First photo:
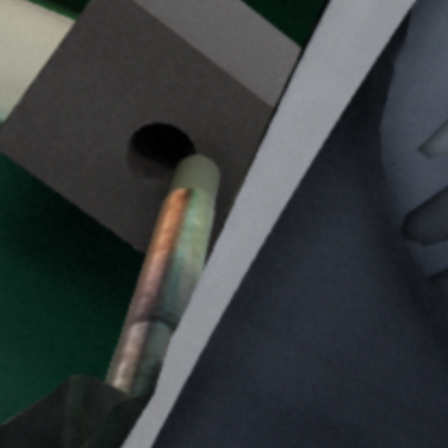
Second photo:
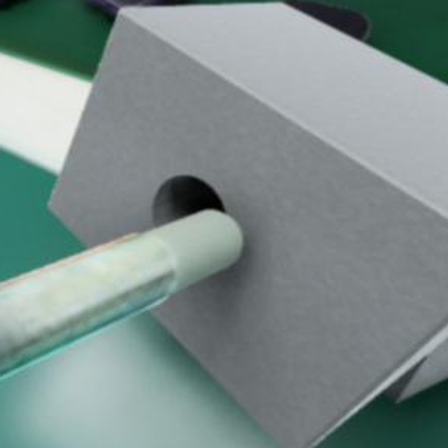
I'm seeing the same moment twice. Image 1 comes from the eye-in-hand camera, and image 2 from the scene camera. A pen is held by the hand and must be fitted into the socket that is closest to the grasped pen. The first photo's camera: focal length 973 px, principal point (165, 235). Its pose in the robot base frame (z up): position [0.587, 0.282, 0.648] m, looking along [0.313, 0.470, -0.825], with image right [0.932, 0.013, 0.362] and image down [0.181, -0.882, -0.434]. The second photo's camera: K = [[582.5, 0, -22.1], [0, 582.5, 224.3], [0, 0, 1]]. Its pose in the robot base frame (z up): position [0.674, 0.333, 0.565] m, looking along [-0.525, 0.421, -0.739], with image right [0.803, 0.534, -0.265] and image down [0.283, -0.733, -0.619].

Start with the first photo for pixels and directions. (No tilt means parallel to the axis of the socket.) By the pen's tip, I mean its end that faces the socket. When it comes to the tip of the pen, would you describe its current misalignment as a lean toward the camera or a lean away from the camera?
Toward
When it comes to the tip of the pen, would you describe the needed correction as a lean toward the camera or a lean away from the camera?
Away
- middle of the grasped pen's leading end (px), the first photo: (198, 172)
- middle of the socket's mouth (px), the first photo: (160, 156)
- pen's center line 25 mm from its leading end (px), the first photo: (183, 228)
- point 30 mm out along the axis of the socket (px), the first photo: (138, 217)
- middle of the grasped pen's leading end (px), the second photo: (219, 236)
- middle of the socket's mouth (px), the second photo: (187, 218)
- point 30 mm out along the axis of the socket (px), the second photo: (61, 260)
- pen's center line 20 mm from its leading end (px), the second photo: (136, 271)
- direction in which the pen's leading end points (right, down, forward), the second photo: [0.82, -0.25, 0.52]
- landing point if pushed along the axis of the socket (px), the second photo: (232, 231)
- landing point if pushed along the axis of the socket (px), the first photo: (200, 166)
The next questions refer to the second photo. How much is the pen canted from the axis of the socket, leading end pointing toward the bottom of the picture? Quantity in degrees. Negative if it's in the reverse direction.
-1
